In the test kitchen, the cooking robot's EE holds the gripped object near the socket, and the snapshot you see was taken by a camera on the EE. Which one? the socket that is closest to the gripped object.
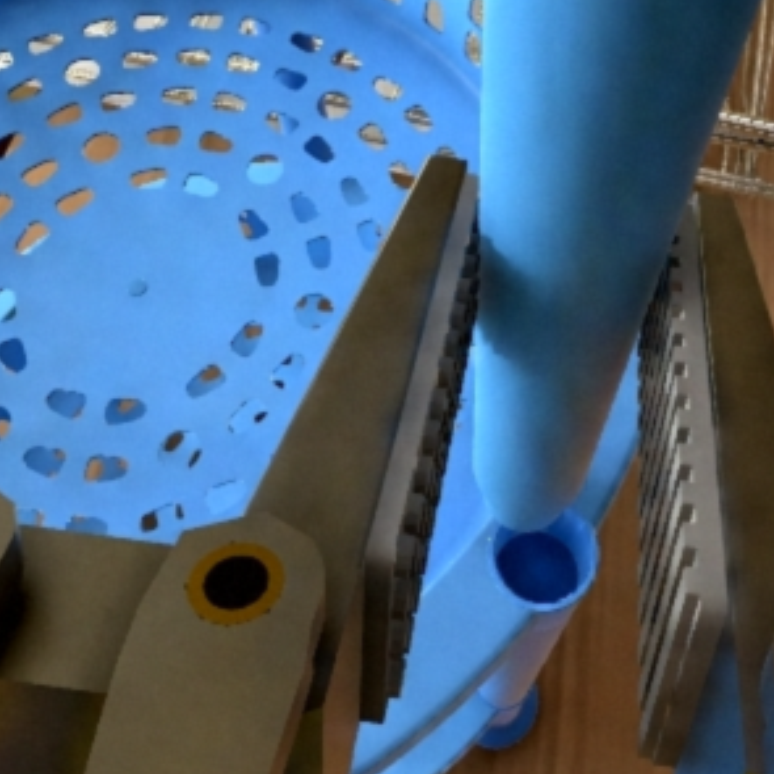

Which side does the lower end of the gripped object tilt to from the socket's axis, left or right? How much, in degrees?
0 degrees
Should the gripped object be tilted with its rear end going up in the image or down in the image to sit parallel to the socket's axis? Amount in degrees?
0 degrees
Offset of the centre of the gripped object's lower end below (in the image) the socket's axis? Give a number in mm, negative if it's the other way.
-10.7
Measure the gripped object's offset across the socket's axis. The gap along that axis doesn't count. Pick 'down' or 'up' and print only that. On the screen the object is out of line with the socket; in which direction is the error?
up
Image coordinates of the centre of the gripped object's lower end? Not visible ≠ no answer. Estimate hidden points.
(525, 488)
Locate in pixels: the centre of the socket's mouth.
(543, 551)
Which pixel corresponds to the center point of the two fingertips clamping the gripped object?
(567, 273)
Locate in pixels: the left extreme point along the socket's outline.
(494, 550)
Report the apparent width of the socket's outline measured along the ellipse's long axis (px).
101 px
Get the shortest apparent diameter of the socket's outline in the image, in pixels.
96 px
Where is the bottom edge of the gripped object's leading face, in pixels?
(524, 533)
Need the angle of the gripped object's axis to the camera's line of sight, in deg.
15 degrees
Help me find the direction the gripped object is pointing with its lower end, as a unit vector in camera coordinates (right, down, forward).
[-0.06, 0.53, 0.85]
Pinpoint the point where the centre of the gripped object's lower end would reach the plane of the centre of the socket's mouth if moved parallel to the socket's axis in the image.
(523, 496)
